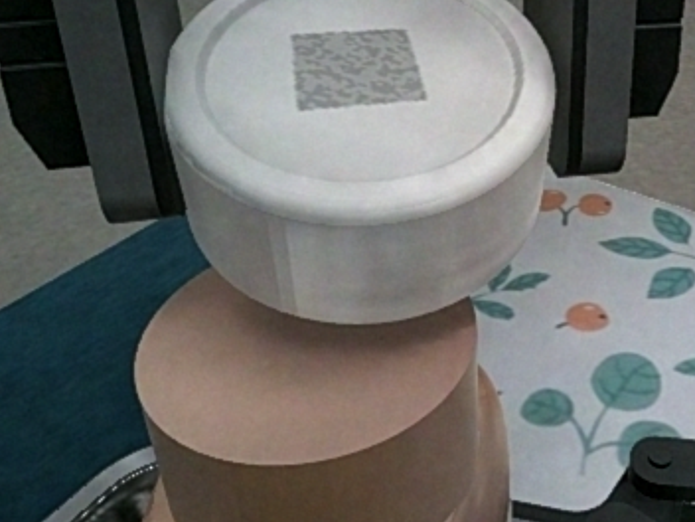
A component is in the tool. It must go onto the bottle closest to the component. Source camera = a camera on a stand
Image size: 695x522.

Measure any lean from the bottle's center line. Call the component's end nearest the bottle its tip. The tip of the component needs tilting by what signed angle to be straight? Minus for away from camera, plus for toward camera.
+17°
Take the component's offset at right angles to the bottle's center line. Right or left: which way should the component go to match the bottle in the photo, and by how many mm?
Left, 8.4 mm
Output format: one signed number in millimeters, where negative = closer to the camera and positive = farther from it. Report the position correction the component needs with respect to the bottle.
-13.0
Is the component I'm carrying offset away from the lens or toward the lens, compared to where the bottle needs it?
It's offset away from the lens.
